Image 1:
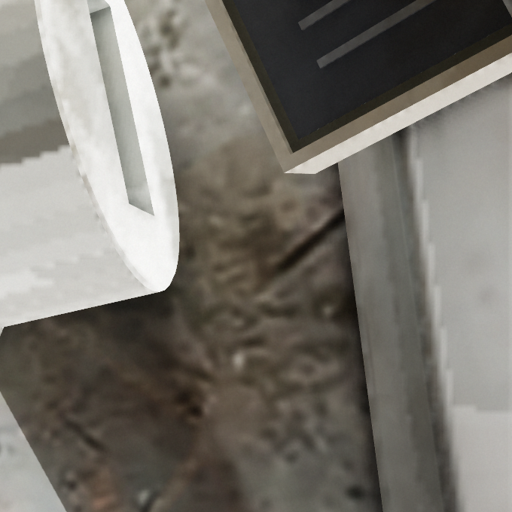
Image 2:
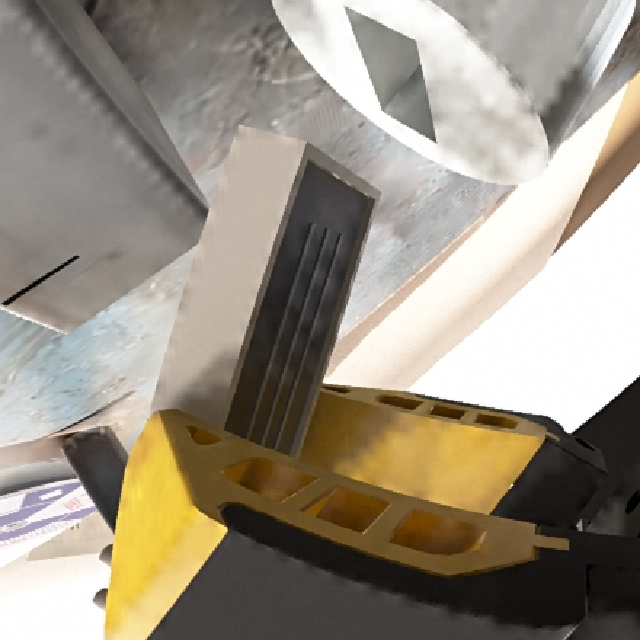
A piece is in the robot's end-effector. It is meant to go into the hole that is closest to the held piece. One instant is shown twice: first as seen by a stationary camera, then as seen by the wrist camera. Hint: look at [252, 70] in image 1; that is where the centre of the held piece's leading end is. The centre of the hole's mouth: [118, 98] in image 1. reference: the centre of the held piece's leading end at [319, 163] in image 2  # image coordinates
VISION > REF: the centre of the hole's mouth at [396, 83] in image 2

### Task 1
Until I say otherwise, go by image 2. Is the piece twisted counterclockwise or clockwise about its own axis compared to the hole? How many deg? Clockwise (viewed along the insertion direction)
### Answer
3° counterclockwise
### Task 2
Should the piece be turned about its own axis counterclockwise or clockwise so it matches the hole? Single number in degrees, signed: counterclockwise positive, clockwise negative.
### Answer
-3
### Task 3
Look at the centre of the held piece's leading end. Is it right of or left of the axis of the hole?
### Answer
Left
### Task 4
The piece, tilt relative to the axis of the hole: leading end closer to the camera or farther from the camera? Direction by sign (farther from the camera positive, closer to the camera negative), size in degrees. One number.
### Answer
-1
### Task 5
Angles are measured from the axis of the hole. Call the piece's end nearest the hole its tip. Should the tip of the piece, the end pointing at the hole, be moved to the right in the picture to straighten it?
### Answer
Yes
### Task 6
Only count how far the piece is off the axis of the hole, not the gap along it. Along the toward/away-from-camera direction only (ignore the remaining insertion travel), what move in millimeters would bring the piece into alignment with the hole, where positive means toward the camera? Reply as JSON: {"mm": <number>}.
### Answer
{"mm": -1.4}
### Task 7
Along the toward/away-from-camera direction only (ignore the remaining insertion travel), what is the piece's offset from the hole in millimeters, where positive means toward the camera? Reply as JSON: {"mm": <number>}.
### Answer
{"mm": 1.4}
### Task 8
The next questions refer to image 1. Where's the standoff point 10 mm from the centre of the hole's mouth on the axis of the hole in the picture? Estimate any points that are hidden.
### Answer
[171, 81]
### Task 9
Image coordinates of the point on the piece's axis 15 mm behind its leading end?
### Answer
[330, 21]
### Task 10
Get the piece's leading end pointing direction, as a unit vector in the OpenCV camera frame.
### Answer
[-0.70, 0.39, 0.60]
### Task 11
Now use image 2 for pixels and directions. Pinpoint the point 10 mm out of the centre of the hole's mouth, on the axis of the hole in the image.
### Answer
[368, 118]
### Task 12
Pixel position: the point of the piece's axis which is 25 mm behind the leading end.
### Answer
[281, 283]
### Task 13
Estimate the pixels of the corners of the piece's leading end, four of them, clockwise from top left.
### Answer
[239, 124], [307, 141], [381, 191], [328, 177]
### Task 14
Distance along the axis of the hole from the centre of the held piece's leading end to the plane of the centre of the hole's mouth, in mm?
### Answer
23.8 mm
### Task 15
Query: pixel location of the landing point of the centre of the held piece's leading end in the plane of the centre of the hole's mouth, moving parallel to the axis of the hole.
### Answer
[389, 75]
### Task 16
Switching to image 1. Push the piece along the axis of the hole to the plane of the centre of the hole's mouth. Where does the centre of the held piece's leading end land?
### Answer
[123, 111]
